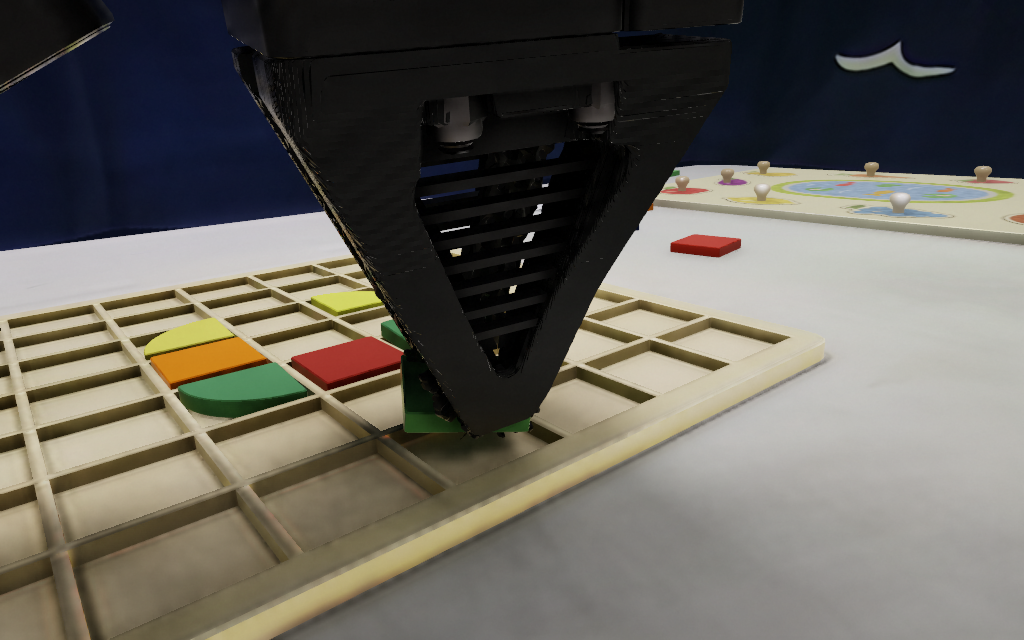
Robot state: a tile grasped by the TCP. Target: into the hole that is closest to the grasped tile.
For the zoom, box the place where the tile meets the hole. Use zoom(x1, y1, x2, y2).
zoom(310, 220, 690, 600)
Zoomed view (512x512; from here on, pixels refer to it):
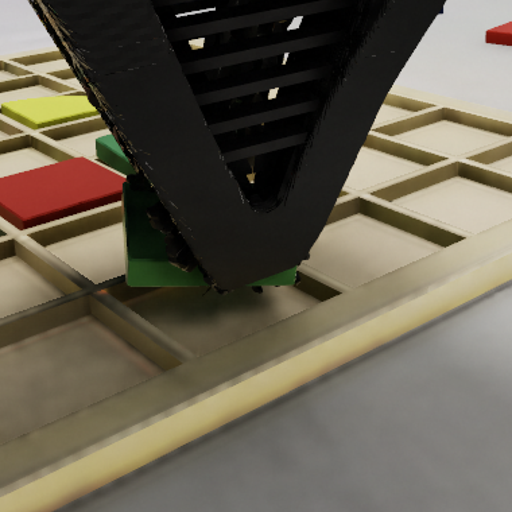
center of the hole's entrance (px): (221, 291)
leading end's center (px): (203, 243)
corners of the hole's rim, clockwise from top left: (102, 289), (239, 239), (343, 293), (197, 358)
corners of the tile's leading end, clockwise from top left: (121, 204), (266, 206), (295, 286), (126, 287)
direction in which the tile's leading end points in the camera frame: [-0.11, 0.91, 0.39]
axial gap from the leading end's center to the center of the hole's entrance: 6 mm
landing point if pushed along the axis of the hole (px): (205, 273)
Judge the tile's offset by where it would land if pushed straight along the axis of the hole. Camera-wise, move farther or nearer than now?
Nearer
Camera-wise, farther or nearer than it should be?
Farther
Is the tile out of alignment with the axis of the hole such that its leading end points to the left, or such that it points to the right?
left
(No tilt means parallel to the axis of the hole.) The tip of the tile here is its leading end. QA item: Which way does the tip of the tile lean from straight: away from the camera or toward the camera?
The tip leans 6° away from the camera.
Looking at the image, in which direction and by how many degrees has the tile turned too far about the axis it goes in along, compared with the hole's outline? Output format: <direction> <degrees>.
clockwise 28
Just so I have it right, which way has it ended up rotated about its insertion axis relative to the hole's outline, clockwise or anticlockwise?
Clockwise
